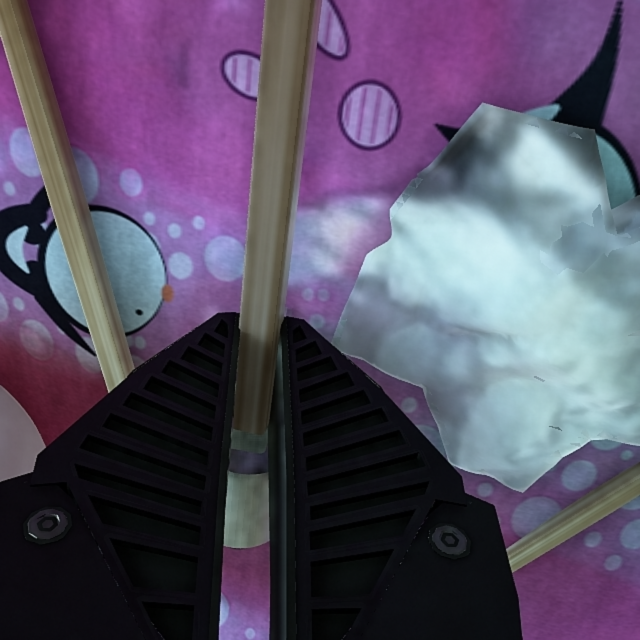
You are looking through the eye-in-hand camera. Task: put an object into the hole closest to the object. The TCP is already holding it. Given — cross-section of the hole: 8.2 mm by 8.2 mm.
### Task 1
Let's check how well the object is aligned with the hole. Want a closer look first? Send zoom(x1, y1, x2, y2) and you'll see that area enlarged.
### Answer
zoom(140, 320, 310, 490)
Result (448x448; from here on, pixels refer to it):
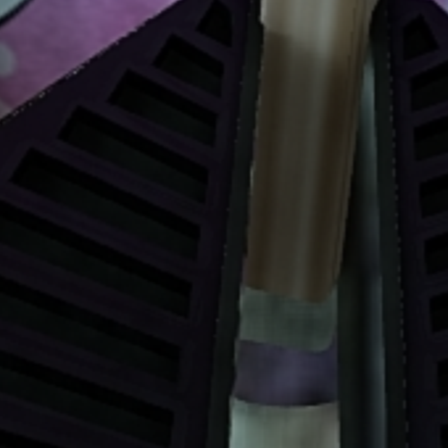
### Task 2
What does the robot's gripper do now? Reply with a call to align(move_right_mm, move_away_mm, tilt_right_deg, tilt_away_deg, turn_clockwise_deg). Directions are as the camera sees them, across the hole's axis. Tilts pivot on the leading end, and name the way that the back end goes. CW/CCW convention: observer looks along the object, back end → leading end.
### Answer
align(-0.4, -0.1, 0, 0, -5)
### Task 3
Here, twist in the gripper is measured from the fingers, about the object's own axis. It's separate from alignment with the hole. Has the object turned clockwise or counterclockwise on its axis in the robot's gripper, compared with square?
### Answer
Clockwise
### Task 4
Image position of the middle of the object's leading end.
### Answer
(292, 284)
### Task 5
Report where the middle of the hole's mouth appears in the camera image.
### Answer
(285, 307)
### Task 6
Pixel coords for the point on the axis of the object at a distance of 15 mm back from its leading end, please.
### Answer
(307, 132)
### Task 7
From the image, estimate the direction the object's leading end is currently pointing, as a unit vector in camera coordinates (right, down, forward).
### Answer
[-0.13, 0.81, 0.57]
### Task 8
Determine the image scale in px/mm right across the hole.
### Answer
13.1
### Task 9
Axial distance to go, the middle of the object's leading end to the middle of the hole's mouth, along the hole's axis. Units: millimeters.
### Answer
2.3 mm
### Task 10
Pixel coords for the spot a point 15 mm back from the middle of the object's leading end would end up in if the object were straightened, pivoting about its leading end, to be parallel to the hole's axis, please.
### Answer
(308, 131)
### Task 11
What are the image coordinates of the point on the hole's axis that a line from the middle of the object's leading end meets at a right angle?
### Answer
(287, 284)
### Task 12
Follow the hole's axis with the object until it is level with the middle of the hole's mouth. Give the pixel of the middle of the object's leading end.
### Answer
(289, 306)
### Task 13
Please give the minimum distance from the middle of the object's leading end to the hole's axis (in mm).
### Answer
0.4
